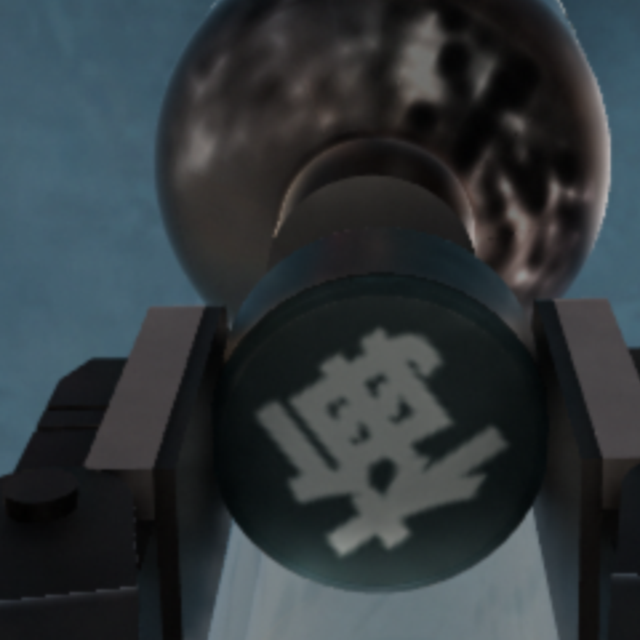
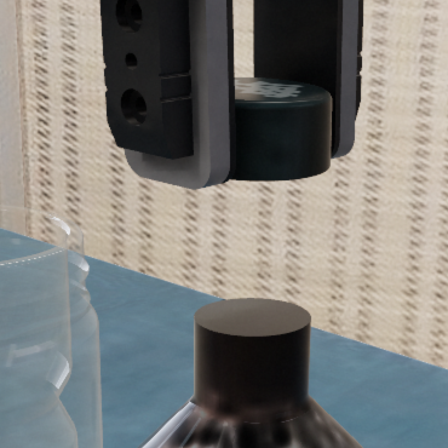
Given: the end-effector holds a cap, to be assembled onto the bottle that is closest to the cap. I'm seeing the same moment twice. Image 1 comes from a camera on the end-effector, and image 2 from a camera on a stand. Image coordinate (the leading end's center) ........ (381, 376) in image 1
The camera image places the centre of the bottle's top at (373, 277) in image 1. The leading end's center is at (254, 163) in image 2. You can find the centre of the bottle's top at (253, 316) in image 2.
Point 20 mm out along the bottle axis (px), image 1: (367, 341)
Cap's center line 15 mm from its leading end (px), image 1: (380, 444)
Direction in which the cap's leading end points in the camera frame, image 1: [-0.05, -0.23, 0.97]
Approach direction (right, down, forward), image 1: [-0.04, -0.23, 0.97]
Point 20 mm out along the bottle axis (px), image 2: (254, 224)
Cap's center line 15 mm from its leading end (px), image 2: (254, 88)
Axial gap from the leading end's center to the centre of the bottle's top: 33.2 mm
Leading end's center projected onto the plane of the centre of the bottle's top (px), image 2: (252, 319)
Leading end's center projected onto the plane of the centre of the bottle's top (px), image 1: (387, 264)

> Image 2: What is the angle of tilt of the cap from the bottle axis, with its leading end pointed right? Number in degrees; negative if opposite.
+1

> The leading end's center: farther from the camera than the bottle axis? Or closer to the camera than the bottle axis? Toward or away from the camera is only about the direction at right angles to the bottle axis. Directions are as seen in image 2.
Closer

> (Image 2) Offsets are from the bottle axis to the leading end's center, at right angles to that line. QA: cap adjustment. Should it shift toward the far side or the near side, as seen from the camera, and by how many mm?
Far side, 2.3 mm
